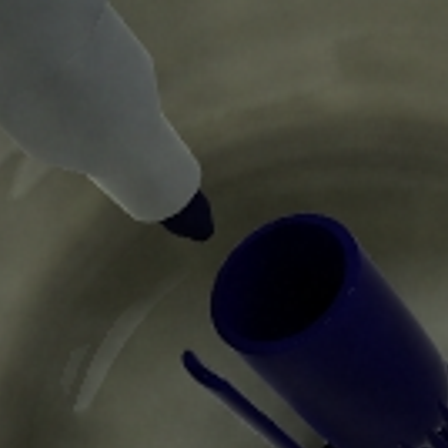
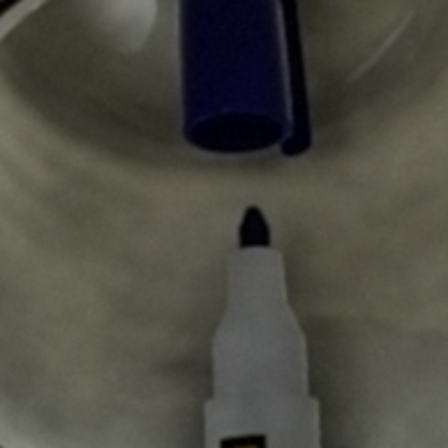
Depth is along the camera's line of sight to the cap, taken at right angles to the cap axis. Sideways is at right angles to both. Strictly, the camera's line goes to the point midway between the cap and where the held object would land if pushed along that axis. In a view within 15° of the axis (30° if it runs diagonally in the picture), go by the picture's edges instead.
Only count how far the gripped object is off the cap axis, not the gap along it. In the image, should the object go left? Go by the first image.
No
